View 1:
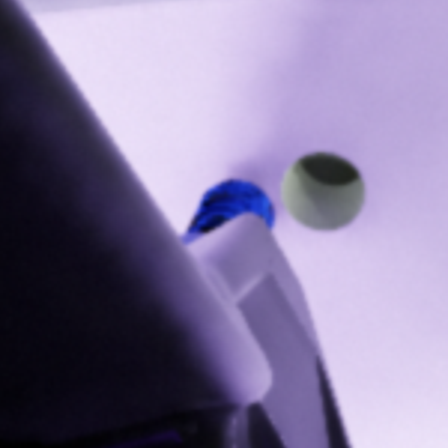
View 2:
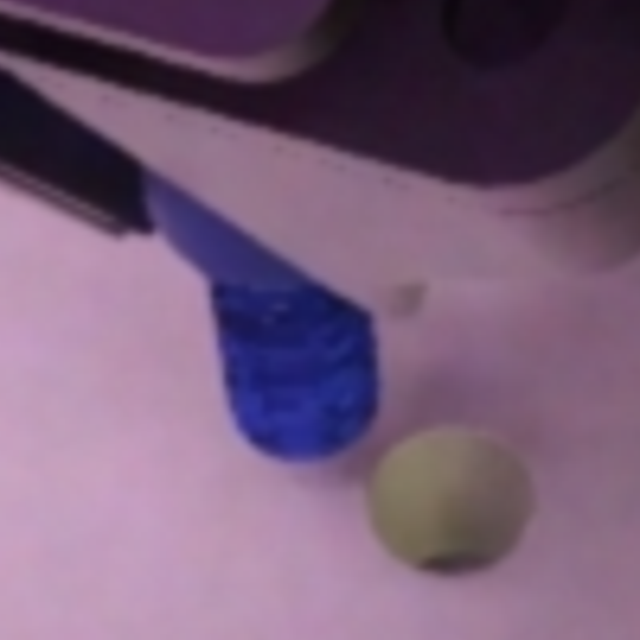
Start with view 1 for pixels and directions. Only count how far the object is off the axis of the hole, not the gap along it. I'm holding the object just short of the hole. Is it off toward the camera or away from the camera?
It's off away from the camera.
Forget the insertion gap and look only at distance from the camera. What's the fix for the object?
Move it toward the camera.
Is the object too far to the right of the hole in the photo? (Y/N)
N
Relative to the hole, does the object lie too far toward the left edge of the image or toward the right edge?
It lies too far toward the left edge.
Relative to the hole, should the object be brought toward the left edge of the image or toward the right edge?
It should be brought toward the right edge.
